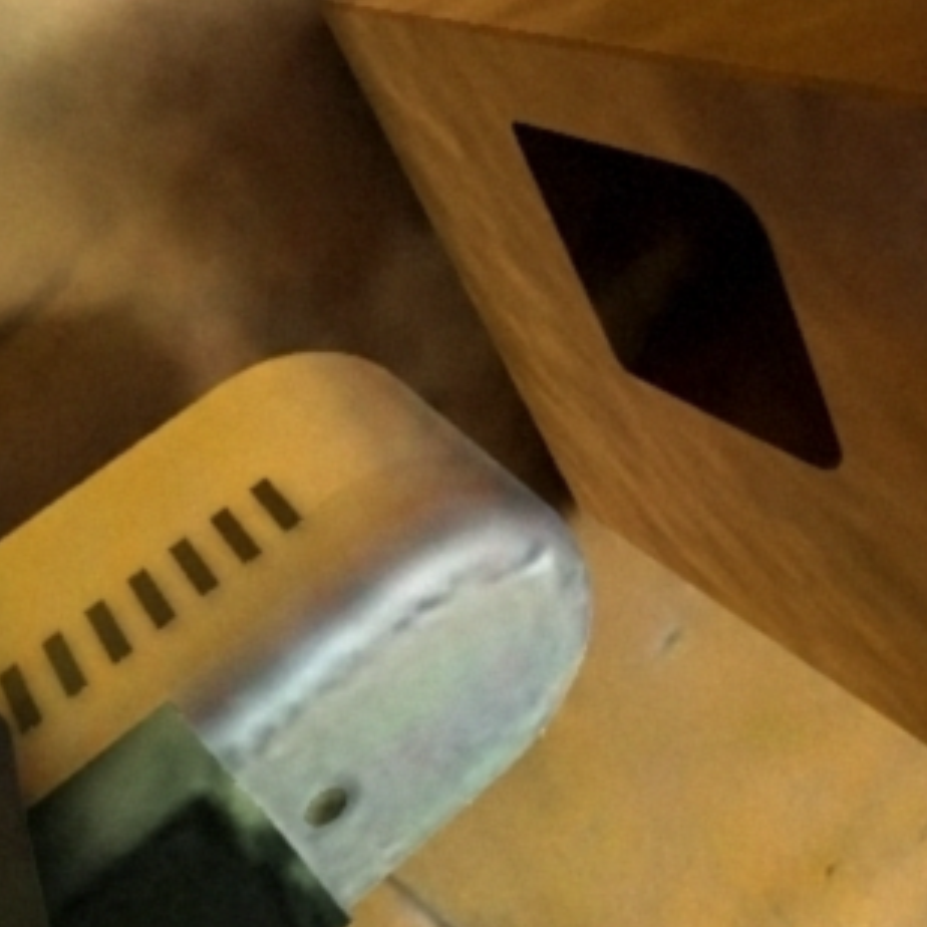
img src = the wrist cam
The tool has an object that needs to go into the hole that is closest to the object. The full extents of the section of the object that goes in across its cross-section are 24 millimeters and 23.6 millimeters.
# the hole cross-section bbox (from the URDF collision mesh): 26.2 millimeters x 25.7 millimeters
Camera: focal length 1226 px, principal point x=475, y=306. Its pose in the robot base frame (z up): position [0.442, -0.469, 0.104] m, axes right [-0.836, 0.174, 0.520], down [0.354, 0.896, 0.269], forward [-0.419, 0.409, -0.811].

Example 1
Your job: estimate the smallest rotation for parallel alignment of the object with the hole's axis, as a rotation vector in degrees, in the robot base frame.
[0, -1, 0]
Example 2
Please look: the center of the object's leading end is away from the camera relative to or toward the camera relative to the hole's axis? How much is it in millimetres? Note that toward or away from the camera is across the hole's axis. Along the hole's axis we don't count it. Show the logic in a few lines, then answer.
Leading end at x=495, y=470, hole at x=672, y=294
Gap along the axis ≈ 17.9 mm
Pushed straight in, it lands at x=678, y=317
Its miss has a component of 10.2 px away from the camera
Scale that way ≈ 5.67 px/mm
Offset = 10.2 / 5.67 = 1.8 mm
Answer: Away, 1.8 mm
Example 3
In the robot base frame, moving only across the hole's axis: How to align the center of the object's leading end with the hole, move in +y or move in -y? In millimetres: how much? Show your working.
Move down in the image ≈ -1.6 mm, along [-0.22, 0.76, 0.62]
Move away from the camera ≈ -1.8 mm, along [-0.17, 0.60, -0.79]
y: -1.6 × 0.76 + -1.8 × 0.6 = -2.3 mm
Answer: -y, 2.3 mm
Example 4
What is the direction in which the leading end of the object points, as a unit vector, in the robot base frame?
[-0.96, -0.27, 0.02]
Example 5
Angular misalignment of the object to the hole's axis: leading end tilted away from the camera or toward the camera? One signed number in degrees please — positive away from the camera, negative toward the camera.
-1
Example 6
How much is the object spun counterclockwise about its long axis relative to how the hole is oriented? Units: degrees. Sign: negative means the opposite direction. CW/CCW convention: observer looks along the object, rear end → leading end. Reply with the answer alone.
-8
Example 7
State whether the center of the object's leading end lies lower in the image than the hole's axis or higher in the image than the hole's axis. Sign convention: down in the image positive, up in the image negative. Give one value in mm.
1.6
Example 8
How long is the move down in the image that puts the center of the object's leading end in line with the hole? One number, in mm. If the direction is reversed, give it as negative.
-1.6
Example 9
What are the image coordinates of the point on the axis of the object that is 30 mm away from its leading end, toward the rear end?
x=126, y=765
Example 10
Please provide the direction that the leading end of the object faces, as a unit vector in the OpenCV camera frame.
[0.77, -0.57, 0.28]
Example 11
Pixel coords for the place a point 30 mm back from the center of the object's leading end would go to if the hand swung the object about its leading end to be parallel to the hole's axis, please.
x=131, y=772
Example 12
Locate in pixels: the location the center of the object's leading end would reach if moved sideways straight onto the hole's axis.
x=485, y=448
